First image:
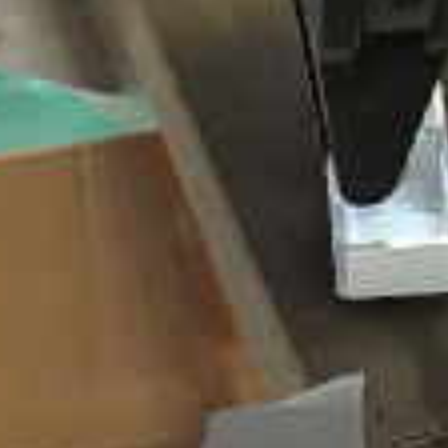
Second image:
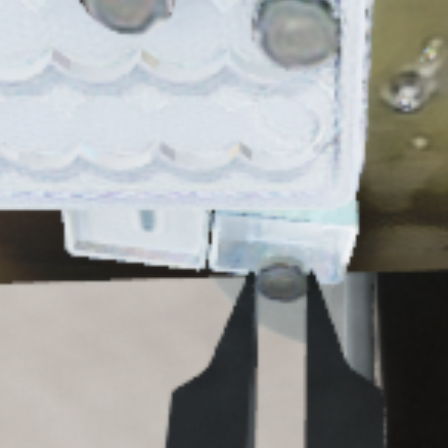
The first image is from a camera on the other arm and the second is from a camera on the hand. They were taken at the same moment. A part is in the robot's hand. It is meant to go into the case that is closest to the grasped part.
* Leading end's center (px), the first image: [367, 177]
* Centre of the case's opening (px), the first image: [394, 188]
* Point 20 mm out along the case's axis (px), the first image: [392, 71]
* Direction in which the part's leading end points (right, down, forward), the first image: [-0.08, 0.88, 0.47]
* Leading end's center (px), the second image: [282, 272]
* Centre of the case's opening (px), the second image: [281, 249]
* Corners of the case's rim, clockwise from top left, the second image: [221, 213], [351, 230], [335, 281], [215, 267]
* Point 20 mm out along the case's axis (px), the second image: [277, 333]
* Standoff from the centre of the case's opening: 2.7 mm
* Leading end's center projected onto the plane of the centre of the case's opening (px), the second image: [282, 262]
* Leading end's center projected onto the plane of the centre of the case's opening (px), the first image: [367, 193]
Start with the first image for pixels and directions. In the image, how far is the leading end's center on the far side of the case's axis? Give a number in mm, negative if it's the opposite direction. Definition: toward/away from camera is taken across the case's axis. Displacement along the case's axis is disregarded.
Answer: -1.0
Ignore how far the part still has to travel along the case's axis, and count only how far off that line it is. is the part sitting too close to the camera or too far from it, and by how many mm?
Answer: too close to the camera, 1.0 mm
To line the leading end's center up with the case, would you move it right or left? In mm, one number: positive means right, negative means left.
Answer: 3.8
